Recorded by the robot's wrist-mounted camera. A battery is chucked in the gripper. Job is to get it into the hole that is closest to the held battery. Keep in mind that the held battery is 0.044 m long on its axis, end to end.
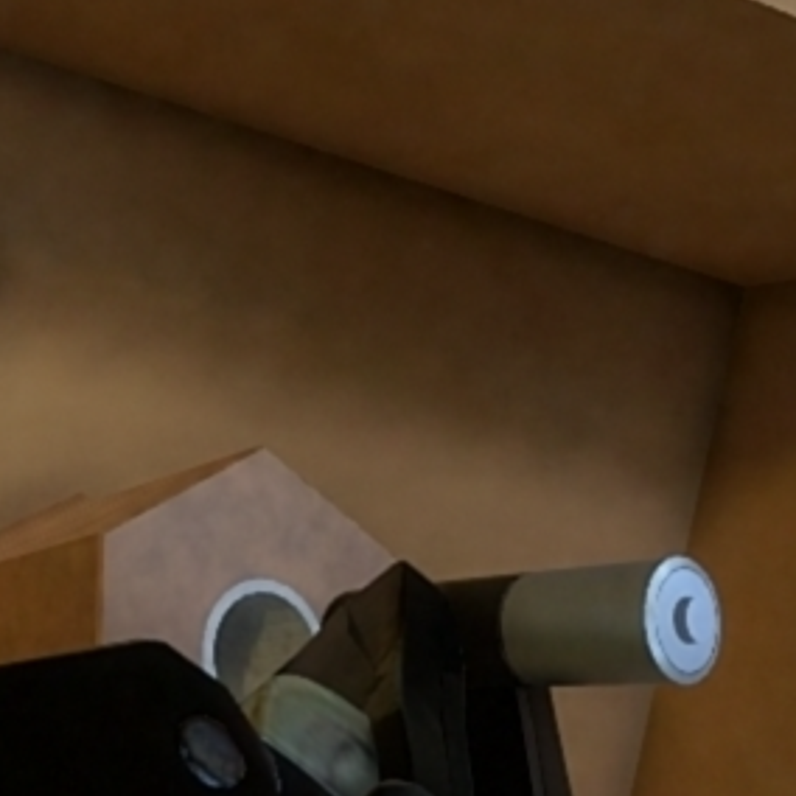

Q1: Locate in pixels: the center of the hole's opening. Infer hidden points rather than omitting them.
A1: (266, 656)
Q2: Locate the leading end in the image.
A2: (353, 640)
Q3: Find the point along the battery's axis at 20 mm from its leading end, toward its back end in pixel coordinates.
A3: (489, 632)
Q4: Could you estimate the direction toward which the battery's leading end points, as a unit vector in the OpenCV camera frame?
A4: [-0.67, 0.16, 0.73]
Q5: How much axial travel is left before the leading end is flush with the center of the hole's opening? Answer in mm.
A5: 23.5 mm
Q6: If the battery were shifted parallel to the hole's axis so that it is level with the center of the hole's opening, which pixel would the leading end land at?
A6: (226, 657)
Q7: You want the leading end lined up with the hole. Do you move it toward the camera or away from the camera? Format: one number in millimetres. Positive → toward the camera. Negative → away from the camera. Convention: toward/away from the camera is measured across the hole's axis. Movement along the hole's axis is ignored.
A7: -5.9
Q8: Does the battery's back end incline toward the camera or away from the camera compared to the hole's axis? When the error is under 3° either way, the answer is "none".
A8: none
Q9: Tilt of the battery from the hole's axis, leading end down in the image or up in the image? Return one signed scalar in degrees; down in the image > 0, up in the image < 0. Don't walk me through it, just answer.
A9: -3
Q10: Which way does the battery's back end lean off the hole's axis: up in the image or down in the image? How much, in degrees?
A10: 3° down
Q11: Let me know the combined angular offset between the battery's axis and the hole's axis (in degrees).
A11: 3
